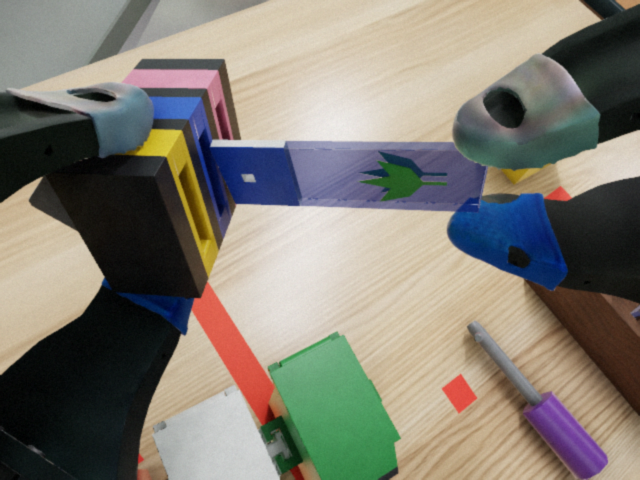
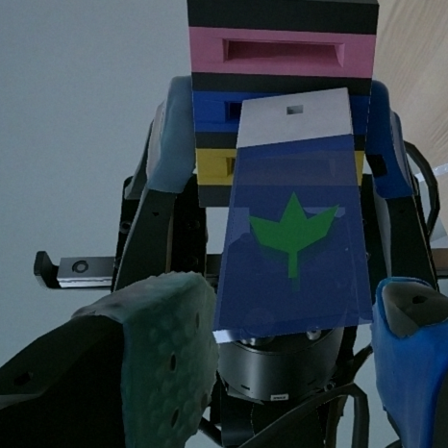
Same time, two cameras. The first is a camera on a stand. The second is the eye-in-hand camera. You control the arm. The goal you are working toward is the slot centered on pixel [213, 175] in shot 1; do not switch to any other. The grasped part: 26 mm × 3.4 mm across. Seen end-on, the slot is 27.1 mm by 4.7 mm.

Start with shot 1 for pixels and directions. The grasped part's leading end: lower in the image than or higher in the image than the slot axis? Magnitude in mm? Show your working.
Leading end at [224, 173], slot at [213, 175]
Gap along the axis ≈ 1.4 mm
Pushed straight in, it lands at [219, 173]
Its miss has a component of 1.5 px toward the top of the picture
Scale that way ≈ 3.36 px/mm
Offset = 1.5 / 3.36 = 0.4 mm
=> 0.4 mm higher

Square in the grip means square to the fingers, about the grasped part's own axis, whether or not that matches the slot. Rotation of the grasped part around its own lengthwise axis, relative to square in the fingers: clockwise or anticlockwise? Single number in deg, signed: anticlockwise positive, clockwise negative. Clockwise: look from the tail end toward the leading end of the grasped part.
6

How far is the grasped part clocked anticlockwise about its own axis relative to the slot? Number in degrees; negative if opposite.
11

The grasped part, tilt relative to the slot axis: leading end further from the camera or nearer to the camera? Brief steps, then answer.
If it were straight, the grasped part would be seen about 71° from end-on
It's seen about 66° from end-on
Its tail end leans 71 - 66 = 5° nearer to the camera, so its leading end points further from the camera
=> Further

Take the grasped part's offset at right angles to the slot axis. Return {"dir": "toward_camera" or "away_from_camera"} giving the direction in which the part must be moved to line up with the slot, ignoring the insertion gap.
{"dir": "toward_camera"}

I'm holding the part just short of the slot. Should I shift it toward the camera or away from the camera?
I should shift it toward the camera.
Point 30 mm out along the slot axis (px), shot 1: [313, 178]
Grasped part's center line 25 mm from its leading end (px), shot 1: [303, 175]
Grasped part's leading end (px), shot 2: [296, 99]
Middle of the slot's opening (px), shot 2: [283, 113]
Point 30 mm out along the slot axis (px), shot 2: [287, 175]
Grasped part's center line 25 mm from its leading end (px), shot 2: [295, 154]
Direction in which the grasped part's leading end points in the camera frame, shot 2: [-0.09, -0.62, 0.78]
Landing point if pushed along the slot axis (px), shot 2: [296, 96]

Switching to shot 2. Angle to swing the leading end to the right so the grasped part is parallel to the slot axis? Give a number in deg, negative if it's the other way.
-3

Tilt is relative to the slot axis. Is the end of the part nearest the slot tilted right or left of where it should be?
right

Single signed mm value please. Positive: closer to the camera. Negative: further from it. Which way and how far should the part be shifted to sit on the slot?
-4.3

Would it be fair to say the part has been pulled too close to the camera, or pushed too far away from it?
pulled
